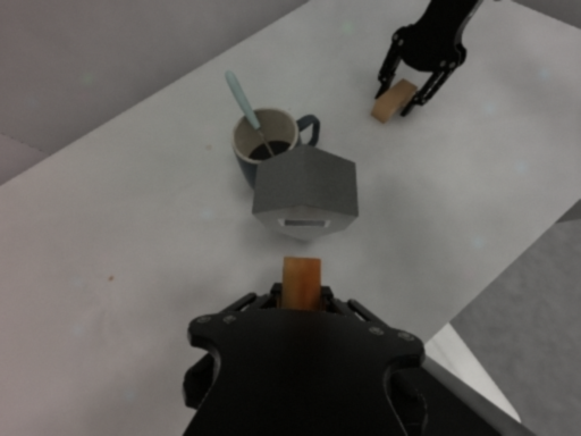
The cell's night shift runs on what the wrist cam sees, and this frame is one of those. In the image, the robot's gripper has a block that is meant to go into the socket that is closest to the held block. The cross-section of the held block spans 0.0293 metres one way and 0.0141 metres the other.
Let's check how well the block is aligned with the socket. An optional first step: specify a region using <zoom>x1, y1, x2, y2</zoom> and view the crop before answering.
<zoom>250, 170, 380, 300</zoom>
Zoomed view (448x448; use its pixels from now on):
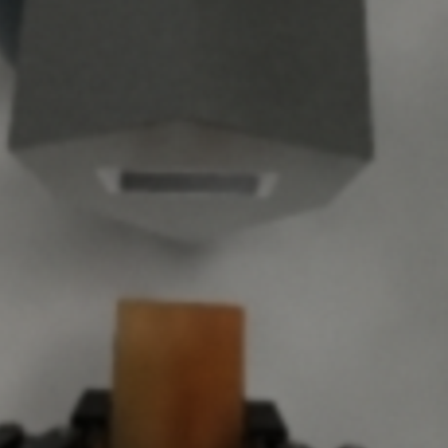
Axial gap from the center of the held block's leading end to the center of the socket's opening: 28 mm
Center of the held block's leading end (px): (180, 303)

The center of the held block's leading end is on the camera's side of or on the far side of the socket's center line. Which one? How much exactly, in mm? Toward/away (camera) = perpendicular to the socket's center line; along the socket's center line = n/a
Can't tell exactly from this view: somewhere between 1 mm to the far side and 17 mm to the far side. I'd look again from closer, or from another side.
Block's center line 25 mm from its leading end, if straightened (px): (177, 416)
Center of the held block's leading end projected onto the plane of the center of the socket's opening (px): (184, 190)
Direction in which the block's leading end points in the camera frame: [0.05, -0.96, 0.27]
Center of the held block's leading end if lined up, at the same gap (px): (182, 301)

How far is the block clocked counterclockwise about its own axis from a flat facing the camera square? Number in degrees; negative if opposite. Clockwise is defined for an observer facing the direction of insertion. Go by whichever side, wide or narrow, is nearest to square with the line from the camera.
1
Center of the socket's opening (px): (186, 183)
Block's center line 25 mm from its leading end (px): (177, 416)
